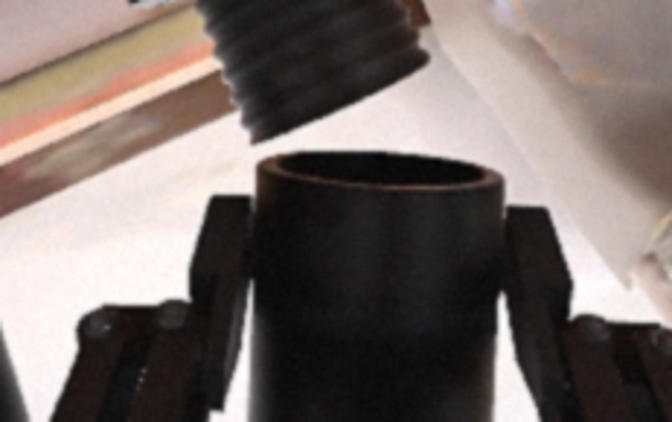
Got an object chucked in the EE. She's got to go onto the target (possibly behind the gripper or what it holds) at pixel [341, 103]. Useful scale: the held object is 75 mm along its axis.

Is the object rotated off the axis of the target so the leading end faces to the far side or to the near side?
near side
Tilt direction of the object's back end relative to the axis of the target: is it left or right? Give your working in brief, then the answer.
Leading end at (380, 167)
30 mm back along its center line: (372, 351)
If it were straight, that would be at (452, 337)
The difference has a component of 79.9 px left
At about 5.97 px/mm, that's 79.9 / 5.97 = 13.4 mm
Its back end leans asin(13.4 / 30) = 27° that way, so its leading end points right
Answer: left
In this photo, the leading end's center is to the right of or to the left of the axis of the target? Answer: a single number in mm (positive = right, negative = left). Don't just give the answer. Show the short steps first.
Leading end at (380, 167), target at (341, 103)
Gap along the axis ≈ 12.6 mm
Pushed straight on, it lands at (351, 99)
Its miss has a component of 11.1 px right
Scale that way ≈ 5.68 px/mm
Offset = 11.1 / 5.68 = 2.0 mm
Answer: 2.0
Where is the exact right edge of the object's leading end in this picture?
(503, 173)
